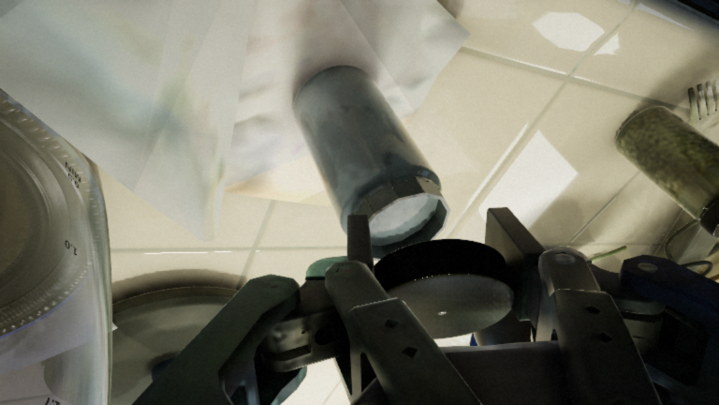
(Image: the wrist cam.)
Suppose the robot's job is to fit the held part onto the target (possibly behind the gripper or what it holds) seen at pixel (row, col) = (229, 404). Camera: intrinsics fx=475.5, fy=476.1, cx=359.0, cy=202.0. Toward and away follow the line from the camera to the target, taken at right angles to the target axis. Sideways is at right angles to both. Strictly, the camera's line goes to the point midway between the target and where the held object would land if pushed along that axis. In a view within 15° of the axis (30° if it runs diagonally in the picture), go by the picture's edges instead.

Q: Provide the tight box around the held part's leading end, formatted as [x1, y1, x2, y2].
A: [367, 238, 505, 307]

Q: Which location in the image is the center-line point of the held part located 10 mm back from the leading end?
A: (440, 305)

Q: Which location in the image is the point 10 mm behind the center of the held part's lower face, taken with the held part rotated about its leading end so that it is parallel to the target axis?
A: (450, 302)

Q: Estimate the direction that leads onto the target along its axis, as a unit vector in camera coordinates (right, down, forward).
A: [-0.35, -0.70, 0.62]

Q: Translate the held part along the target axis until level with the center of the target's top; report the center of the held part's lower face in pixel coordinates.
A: (400, 212)

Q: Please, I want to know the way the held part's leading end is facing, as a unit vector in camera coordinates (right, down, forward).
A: [-0.04, -0.79, 0.62]

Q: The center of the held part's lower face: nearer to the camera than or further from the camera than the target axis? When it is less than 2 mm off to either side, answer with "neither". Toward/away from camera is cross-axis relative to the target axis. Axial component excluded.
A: Nearer

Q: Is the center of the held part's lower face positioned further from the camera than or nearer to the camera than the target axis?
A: Nearer

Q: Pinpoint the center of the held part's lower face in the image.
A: (436, 276)

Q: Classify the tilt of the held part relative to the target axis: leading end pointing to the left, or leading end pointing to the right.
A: Right

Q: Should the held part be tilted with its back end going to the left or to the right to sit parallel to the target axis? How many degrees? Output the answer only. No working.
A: Right, 17.6 degrees

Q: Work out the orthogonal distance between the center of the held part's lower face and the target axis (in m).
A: 0.0108 m
